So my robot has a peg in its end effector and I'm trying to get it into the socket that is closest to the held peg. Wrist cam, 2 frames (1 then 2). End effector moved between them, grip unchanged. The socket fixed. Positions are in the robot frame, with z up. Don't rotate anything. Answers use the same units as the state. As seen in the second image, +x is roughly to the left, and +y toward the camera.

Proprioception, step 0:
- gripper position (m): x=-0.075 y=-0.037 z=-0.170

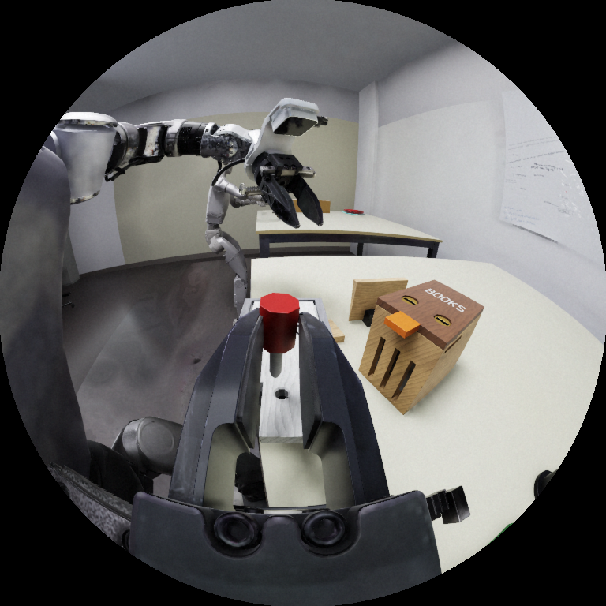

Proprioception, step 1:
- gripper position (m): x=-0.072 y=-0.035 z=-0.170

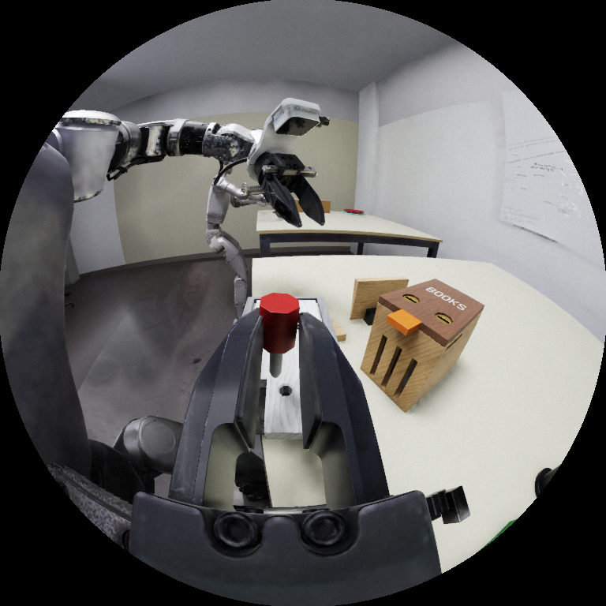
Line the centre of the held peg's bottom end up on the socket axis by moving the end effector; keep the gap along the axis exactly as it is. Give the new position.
x=-0.077 y=-0.037 z=-0.170

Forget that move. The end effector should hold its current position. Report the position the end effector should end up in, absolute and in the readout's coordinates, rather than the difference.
x=-0.072 y=-0.035 z=-0.170
